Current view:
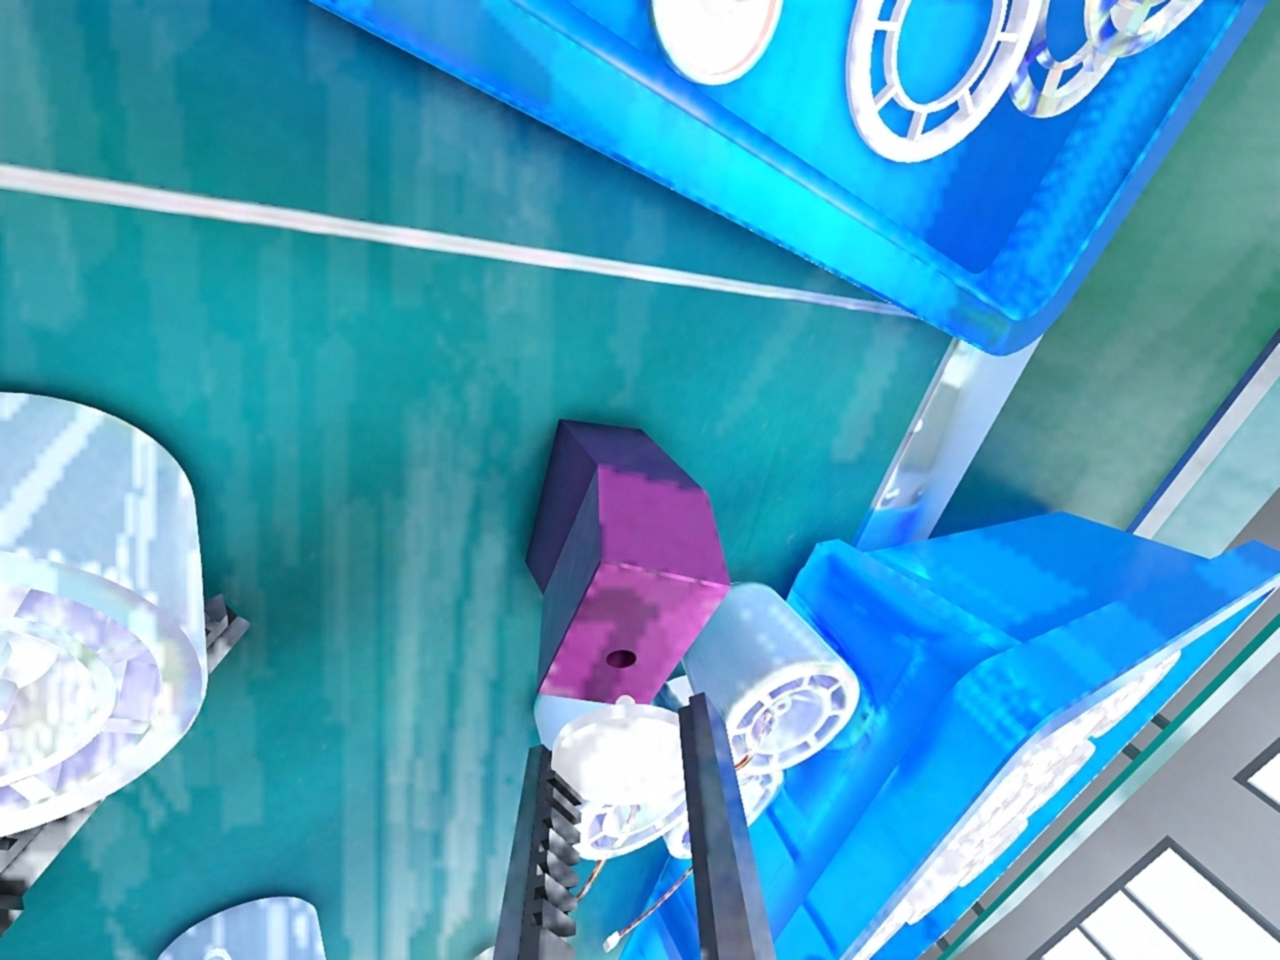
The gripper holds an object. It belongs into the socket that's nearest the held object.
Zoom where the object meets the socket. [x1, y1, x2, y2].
[530, 630, 750, 850]
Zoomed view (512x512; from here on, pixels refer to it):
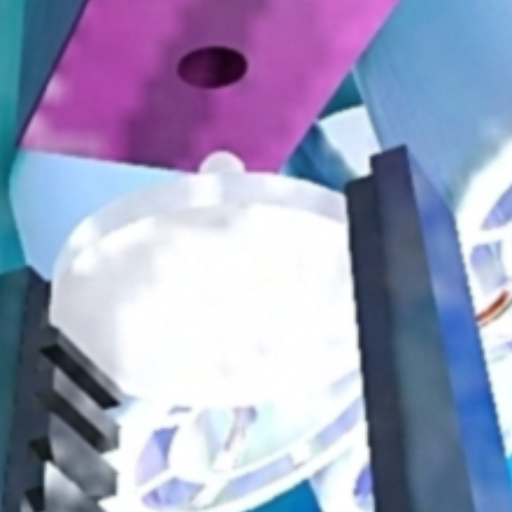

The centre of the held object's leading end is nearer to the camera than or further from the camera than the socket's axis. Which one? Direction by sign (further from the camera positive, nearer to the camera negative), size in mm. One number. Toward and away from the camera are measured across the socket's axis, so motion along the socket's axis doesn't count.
1.9

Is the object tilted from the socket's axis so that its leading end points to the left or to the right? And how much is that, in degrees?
1° right

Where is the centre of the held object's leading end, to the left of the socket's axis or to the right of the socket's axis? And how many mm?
0.4 mm right

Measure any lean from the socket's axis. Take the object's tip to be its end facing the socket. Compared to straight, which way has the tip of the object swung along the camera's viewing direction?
Away from the camera

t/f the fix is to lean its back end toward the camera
false

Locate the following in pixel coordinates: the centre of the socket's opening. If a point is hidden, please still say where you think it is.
(212, 68)

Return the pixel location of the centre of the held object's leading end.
(221, 161)

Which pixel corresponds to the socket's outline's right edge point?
(248, 65)

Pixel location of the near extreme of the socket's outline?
(211, 46)

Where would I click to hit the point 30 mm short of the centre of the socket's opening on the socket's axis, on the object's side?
(228, 358)

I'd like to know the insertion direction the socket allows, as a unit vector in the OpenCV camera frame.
[-0.07, -0.63, 0.78]

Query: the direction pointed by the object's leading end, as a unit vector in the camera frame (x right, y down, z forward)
[-0.05, -0.54, 0.84]

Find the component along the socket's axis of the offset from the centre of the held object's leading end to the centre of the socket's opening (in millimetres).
9.7

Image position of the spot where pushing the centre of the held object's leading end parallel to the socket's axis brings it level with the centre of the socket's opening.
(216, 78)

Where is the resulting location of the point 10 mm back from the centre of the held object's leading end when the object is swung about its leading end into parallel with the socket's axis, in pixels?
(227, 257)

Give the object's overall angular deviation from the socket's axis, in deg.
6
